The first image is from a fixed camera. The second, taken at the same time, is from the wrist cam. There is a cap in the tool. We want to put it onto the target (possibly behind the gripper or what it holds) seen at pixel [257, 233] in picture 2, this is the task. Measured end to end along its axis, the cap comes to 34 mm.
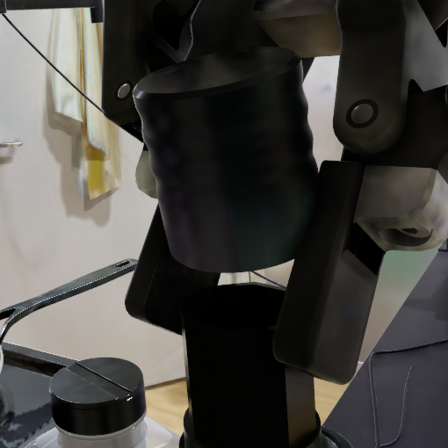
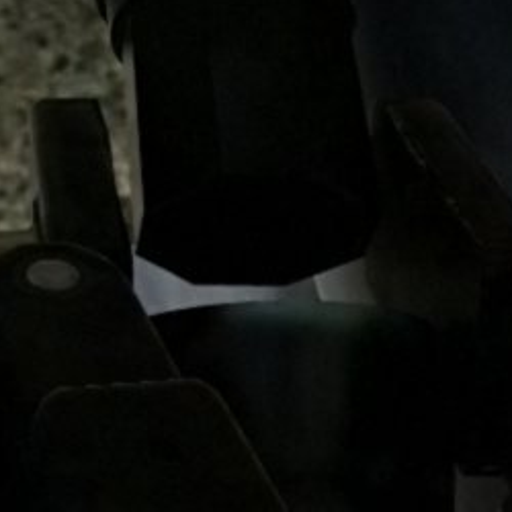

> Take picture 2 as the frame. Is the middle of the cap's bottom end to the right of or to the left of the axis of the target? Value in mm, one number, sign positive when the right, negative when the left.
0
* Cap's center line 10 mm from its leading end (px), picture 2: [276, 452]
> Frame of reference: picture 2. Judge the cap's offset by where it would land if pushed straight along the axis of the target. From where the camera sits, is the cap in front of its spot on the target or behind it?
in front
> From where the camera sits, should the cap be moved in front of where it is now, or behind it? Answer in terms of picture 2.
behind
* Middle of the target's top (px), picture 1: [242, 305]
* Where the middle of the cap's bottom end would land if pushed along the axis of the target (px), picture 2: [250, 212]
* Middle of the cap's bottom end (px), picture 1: [245, 233]
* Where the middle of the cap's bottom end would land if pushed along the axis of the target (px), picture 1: [249, 296]
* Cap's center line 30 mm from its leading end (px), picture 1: [218, 89]
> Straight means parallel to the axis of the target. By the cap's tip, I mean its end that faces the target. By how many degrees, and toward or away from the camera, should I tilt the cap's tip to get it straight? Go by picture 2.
11 degrees, away from the camera.
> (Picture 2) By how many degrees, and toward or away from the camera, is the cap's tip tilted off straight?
11 degrees, toward the camera.
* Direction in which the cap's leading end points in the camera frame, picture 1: [0.24, 0.92, 0.32]
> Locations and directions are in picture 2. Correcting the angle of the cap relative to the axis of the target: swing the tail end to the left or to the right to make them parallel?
Right
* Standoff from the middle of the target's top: 13 mm
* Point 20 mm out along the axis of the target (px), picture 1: [235, 207]
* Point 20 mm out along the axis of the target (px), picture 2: [281, 427]
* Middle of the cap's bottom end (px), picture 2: [266, 340]
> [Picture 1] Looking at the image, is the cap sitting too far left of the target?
No
